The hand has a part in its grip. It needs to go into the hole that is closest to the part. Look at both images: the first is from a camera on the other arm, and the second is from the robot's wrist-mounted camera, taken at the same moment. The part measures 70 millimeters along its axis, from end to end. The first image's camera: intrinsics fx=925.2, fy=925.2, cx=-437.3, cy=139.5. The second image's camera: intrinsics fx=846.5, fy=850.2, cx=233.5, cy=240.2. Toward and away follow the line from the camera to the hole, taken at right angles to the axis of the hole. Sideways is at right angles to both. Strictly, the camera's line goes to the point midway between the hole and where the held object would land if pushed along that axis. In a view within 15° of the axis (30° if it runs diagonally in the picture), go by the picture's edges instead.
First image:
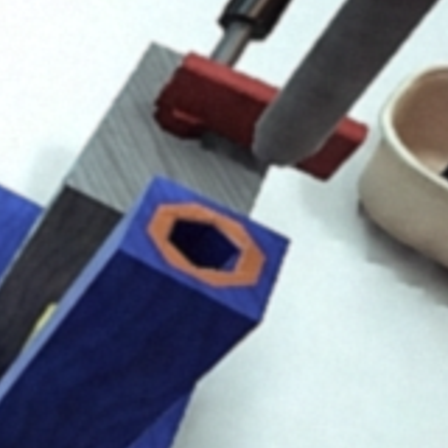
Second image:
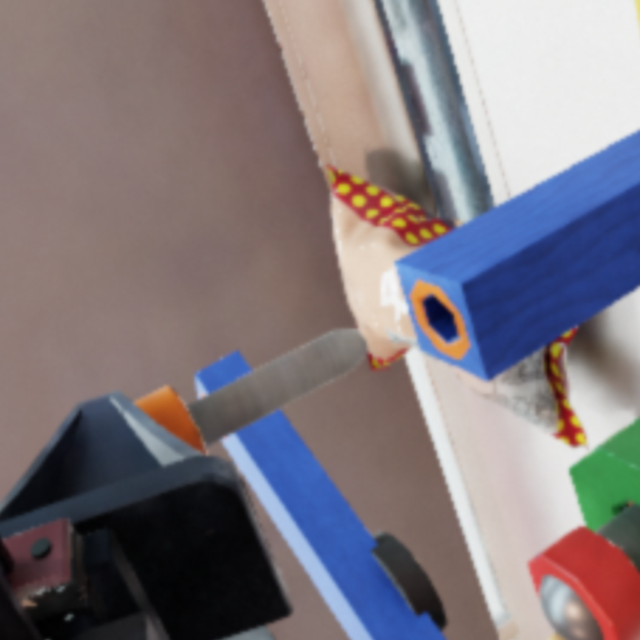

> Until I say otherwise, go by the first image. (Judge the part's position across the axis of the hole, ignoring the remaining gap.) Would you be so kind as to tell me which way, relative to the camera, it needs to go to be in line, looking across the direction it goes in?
Toward the camera

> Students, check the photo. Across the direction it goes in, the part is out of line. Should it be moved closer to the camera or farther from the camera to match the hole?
Closer

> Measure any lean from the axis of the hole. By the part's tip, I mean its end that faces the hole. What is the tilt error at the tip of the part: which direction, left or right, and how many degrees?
Right, 3°

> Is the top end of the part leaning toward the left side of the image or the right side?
Left side
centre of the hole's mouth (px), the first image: [205, 243]
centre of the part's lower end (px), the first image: [272, 155]
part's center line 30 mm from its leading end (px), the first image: [372, 24]
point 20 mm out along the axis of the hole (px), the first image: [264, 176]
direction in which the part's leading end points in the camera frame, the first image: [0.00, 0.72, 0.70]
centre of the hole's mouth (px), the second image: [438, 319]
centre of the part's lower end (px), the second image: [361, 341]
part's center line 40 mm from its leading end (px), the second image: [207, 420]
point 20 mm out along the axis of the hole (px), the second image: [371, 358]
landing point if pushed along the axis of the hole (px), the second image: [432, 300]
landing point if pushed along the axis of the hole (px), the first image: [210, 226]

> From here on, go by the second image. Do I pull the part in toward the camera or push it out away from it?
Push it out away from the camera, 2.4 mm.

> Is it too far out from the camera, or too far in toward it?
Too far in toward the camera, 2.4 mm.
